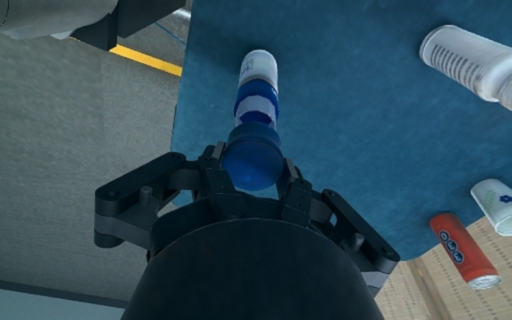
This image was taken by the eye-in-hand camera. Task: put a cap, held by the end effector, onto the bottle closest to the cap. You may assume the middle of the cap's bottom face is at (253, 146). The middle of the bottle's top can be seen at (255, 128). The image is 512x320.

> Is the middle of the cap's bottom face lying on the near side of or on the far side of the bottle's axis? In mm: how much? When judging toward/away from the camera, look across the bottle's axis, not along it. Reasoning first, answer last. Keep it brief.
Leading end at (253, 146), bottle at (255, 128)
Gap along the axis ≈ 23.7 mm
Pushed straight on, it lands at (254, 131)
Its miss has a component of 2.8 px to the far side
Scale that way ≈ 0.91 px/mm
Offset = 2.8 / 0.91 = 3.1 mm
Final answer: 3.1 mm to the far side
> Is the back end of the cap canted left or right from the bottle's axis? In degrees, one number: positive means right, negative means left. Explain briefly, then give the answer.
Leading end at (253, 146)
30 mm back along its center line: (252, 165)
If it were straight, that would be at (252, 169)
The difference has a component of 0.0 px right
At about 1.31 px/mm, that's 0.0 / 1.31 = 0.0 mm
Its back end leans asin(0.0 / 30) = 0° that way
Final answer: 0
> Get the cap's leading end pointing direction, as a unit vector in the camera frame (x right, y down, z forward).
[0.03, -0.54, 0.84]
